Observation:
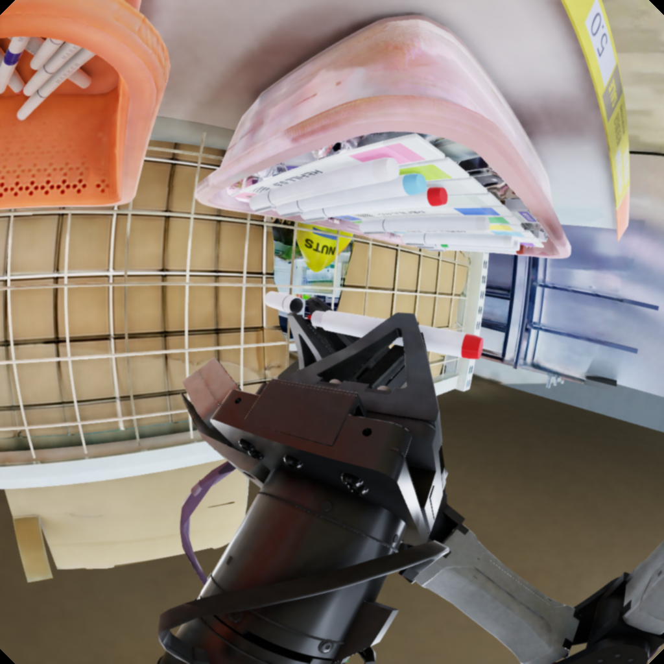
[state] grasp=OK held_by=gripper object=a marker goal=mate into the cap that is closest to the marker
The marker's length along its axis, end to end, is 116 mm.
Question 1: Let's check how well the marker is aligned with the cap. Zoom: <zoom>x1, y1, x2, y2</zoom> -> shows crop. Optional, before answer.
<zoom>270, 250, 370, 350</zoom>
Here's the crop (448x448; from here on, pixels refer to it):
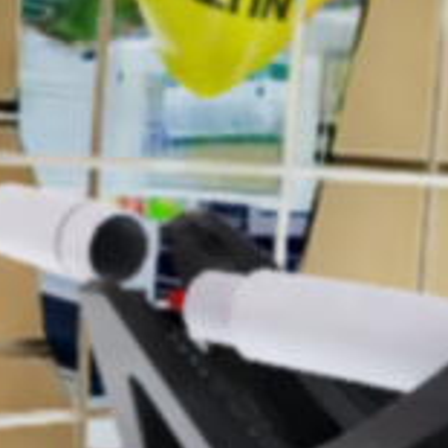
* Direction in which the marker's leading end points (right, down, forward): [-0.78, -0.16, 0.61]
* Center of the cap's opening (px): (118, 248)

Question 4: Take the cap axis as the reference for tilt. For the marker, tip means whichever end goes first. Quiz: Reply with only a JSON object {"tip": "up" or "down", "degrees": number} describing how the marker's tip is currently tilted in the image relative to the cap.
{"tip": "down", "degrees": 5}

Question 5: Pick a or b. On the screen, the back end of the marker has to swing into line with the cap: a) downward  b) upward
a
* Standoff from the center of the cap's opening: 20 mm

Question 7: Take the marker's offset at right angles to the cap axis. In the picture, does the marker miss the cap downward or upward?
It misses downward in the picture.
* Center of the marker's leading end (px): (169, 298)
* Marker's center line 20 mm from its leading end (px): (270, 316)

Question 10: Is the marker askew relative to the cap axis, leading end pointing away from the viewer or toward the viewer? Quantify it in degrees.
Toward, 12 deg

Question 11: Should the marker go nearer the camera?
No
